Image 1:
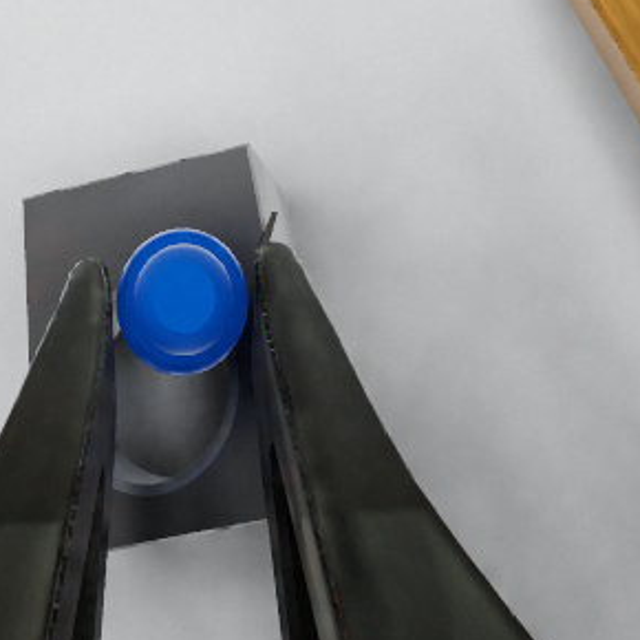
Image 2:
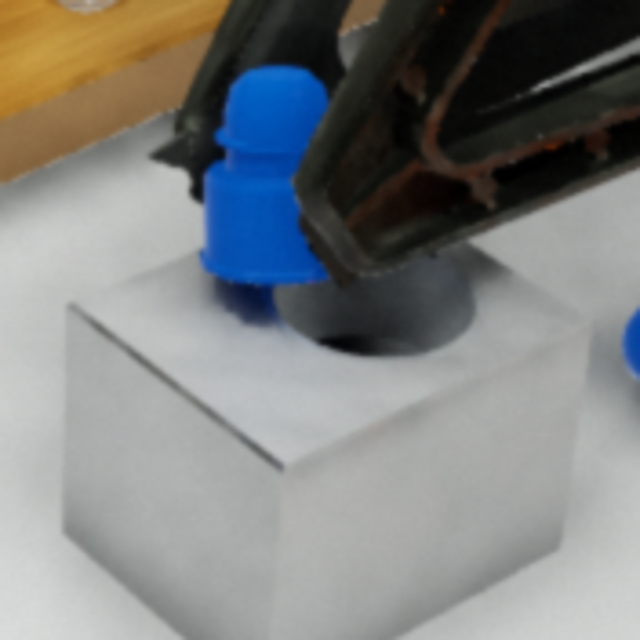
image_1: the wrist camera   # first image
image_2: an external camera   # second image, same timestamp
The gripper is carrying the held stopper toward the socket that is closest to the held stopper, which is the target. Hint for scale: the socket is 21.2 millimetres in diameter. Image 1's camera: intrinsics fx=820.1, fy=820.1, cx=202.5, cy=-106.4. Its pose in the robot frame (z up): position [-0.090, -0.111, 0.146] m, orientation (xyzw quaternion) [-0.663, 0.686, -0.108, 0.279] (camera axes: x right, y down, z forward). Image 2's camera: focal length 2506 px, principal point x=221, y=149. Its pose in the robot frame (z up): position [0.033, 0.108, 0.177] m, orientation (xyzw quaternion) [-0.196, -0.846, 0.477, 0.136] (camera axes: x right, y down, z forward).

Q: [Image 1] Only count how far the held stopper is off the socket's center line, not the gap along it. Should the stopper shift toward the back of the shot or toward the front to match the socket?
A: Toward the back

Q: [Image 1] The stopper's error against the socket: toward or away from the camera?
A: Toward

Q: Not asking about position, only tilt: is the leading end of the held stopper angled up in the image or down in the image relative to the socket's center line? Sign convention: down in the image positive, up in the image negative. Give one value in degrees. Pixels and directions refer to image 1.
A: -1

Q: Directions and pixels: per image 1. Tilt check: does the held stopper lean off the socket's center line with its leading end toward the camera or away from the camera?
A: Away

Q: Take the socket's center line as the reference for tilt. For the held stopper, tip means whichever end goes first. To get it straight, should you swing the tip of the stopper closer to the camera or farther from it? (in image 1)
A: closer

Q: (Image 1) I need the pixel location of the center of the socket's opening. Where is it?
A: x=148, y=381

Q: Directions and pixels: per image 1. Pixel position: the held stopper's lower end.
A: x=181, y=300

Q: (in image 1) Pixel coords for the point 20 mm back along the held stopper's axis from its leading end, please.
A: x=184, y=297

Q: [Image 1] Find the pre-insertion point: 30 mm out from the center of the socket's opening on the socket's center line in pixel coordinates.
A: x=56, y=371

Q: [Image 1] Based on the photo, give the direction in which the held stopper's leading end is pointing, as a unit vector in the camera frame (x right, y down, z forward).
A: [-0.04, 0.46, 0.89]

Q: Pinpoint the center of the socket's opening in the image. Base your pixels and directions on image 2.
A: x=374, y=299

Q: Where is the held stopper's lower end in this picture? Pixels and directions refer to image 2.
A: x=279, y=261

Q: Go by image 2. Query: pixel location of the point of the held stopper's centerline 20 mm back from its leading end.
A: x=277, y=73

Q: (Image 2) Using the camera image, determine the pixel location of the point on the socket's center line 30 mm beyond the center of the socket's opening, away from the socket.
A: x=397, y=46

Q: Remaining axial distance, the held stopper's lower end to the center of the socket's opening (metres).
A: 0.004 m

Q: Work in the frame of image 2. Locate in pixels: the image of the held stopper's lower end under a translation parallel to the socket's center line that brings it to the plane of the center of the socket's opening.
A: x=277, y=293

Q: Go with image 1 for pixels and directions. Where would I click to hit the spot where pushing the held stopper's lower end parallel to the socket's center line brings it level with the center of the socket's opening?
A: x=189, y=303

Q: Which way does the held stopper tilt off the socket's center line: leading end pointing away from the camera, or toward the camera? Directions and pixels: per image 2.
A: Toward
